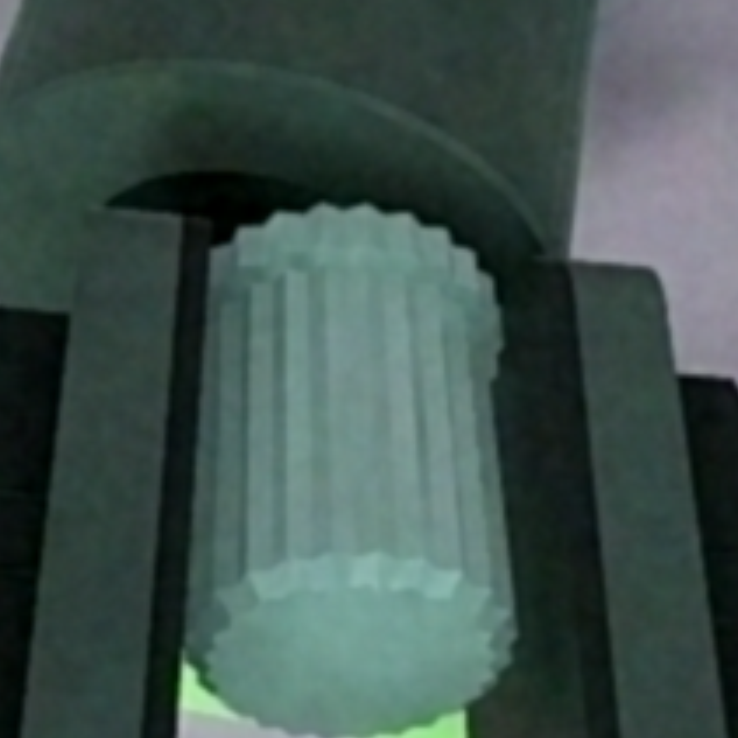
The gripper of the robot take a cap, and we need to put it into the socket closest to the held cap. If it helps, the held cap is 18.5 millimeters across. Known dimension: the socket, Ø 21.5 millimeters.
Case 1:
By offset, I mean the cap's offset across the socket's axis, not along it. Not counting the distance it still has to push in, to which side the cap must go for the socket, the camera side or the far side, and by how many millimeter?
To the far side, 6 mm.
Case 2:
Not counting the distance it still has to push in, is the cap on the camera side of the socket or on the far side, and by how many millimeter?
On the camera side, 6 mm.
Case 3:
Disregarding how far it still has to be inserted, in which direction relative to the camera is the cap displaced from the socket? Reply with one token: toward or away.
toward
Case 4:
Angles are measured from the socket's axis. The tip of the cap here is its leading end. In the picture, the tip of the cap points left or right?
left
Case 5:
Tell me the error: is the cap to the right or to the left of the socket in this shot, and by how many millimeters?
To the right, 5 millimeters
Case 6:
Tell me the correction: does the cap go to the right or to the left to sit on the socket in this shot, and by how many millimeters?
To the left, 5 millimeters
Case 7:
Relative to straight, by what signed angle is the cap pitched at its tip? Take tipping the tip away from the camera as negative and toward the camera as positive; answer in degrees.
-10°
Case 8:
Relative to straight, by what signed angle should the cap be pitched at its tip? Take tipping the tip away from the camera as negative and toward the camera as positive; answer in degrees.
+10°
